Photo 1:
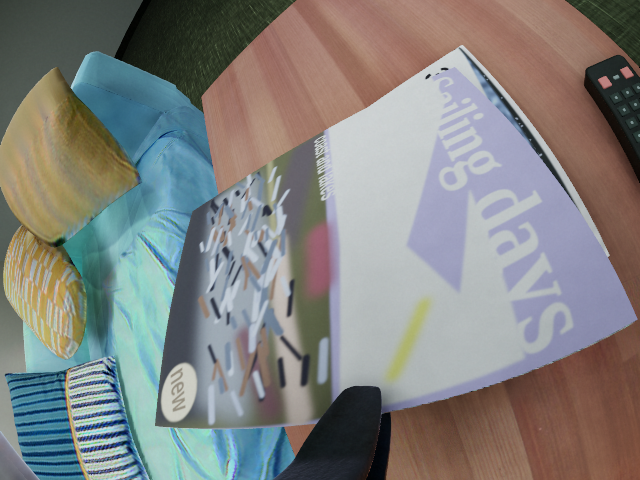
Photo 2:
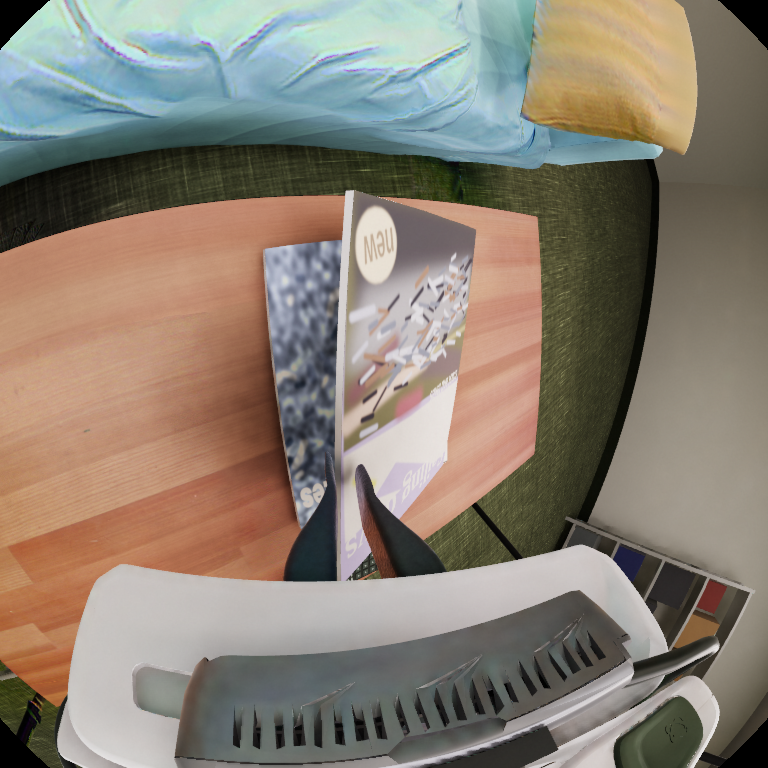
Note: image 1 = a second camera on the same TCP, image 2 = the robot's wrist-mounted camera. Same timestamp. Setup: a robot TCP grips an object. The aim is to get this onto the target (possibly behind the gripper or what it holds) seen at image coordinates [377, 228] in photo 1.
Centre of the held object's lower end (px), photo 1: (315, 242)
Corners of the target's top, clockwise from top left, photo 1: (238, 206), (458, 47), (606, 272), (289, 395)
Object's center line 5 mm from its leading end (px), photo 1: (310, 238)
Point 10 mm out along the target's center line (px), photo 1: (371, 226)
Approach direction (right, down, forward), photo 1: [0.58, 0.13, 0.80]
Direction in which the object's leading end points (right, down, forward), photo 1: [0.52, 0.51, 0.69]
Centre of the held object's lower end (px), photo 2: (413, 388)
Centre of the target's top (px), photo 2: (374, 378)
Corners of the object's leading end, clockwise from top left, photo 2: (343, 190), (472, 228), (438, 463), (336, 582)
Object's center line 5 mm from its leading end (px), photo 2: (419, 390)
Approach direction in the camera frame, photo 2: [-0.62, -0.20, 0.76]
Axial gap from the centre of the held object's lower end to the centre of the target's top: 76 mm
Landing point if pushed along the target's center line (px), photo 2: (358, 371)
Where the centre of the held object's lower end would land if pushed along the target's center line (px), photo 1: (373, 254)
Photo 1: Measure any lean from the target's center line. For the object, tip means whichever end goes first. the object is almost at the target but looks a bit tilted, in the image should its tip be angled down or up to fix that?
its tip should be angled up.
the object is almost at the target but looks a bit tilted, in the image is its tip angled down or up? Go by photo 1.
its tip is angled down.
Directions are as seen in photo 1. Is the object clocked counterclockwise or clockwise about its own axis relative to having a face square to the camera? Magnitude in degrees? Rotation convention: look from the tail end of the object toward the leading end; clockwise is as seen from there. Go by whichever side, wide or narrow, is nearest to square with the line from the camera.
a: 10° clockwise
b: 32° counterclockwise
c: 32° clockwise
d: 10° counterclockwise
c
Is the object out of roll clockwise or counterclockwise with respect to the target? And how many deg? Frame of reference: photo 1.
Clockwise, 2°
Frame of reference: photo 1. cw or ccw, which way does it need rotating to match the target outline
ccw
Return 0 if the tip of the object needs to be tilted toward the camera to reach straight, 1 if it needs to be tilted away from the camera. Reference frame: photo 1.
1
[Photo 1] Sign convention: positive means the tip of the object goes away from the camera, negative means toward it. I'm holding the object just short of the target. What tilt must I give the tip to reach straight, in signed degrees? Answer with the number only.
7
